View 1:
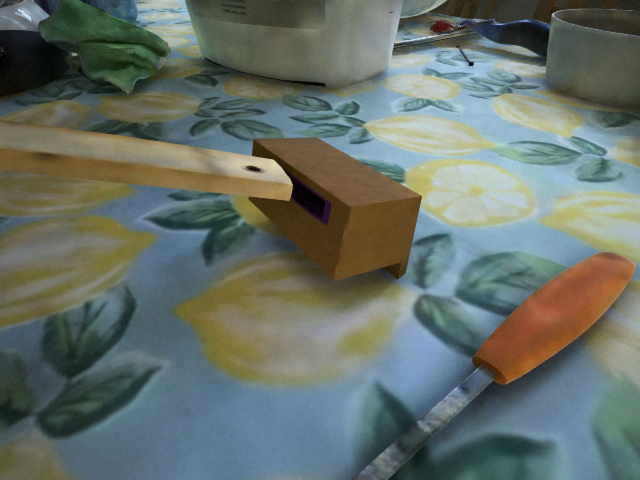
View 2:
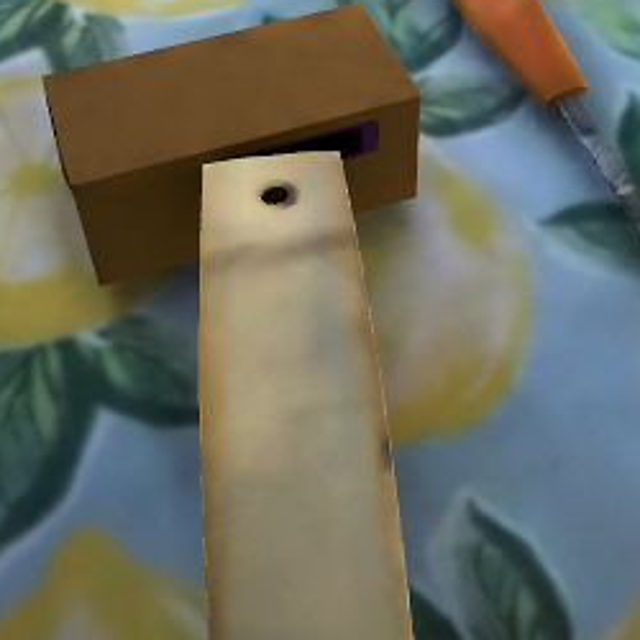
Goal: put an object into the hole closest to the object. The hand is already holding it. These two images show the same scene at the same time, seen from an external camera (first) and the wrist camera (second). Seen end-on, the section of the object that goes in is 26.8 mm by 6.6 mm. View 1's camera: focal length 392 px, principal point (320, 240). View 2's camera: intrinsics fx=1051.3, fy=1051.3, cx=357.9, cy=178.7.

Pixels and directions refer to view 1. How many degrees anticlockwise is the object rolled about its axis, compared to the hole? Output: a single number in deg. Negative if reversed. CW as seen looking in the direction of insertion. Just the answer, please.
-0.1
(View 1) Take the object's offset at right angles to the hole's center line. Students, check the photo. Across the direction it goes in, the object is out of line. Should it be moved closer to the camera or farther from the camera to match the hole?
Closer
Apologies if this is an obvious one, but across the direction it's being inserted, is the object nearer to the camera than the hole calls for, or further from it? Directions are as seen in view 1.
further
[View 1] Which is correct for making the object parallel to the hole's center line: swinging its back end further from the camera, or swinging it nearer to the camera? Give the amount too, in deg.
9.3 deg nearer
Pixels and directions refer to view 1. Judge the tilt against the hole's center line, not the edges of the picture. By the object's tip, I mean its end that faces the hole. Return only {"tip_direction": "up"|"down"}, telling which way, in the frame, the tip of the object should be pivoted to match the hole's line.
{"tip_direction": "up"}
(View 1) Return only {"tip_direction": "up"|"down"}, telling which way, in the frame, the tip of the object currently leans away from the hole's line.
{"tip_direction": "down"}
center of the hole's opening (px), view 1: (302, 195)
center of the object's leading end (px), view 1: (284, 180)
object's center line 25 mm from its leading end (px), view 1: (217, 171)
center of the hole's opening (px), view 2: (297, 157)
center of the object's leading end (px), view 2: (269, 166)
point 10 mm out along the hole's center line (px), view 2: (314, 190)
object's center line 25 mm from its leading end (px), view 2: (278, 252)
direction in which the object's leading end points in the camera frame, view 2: [-0.12, -0.60, 0.79]
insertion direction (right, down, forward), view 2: [-0.36, -0.65, 0.67]
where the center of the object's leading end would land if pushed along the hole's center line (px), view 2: (263, 152)
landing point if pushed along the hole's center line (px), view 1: (294, 179)
